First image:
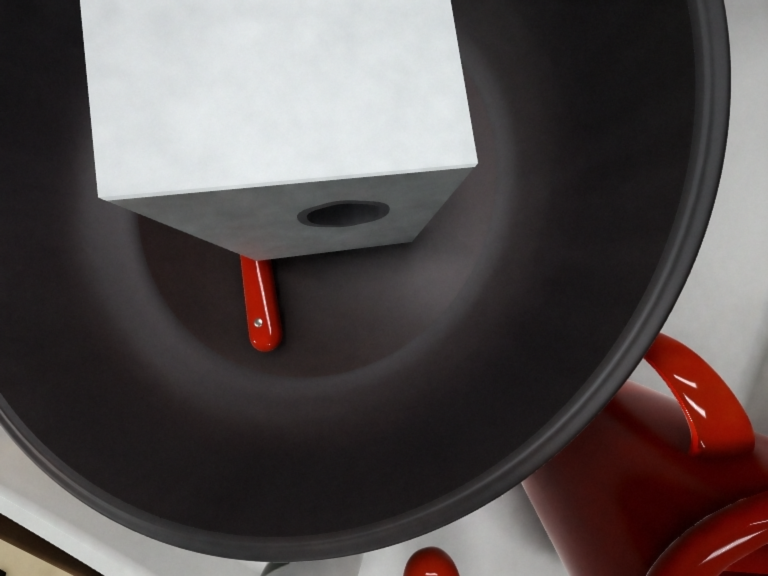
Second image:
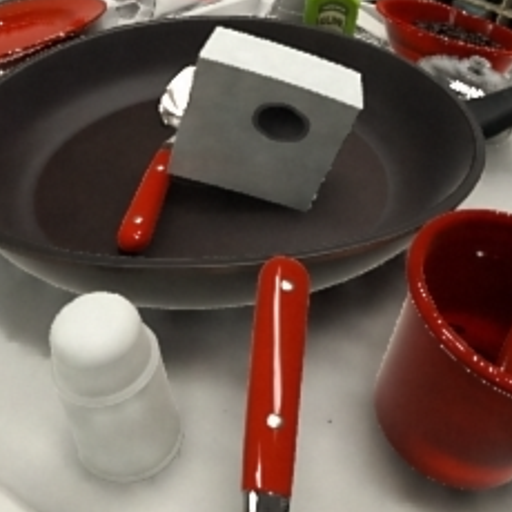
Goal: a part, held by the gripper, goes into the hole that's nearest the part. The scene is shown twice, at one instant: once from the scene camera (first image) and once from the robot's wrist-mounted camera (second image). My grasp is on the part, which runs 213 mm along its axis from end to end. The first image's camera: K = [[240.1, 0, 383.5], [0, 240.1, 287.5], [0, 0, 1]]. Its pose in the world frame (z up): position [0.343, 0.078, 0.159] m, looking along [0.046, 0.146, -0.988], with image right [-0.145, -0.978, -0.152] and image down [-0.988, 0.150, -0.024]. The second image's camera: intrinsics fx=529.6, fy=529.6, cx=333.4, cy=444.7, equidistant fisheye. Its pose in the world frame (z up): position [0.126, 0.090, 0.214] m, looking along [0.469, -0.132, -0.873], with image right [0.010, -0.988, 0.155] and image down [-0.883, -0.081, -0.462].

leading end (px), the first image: (427, 554)
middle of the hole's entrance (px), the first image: (344, 215)
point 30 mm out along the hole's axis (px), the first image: (357, 308)
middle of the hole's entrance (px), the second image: (281, 122)
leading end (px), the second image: (286, 261)
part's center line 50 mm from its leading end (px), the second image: (275, 379)
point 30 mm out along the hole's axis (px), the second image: (275, 151)
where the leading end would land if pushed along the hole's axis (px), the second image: (301, 125)
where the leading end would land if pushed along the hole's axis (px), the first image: (376, 209)
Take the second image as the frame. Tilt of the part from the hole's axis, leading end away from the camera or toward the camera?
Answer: toward
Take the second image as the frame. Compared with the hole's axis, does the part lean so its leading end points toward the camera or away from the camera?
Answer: toward
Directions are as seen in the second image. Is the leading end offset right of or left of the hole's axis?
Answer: right
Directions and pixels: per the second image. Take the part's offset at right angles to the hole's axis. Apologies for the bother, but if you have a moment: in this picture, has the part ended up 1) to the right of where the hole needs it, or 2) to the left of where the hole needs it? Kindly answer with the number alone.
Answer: 1
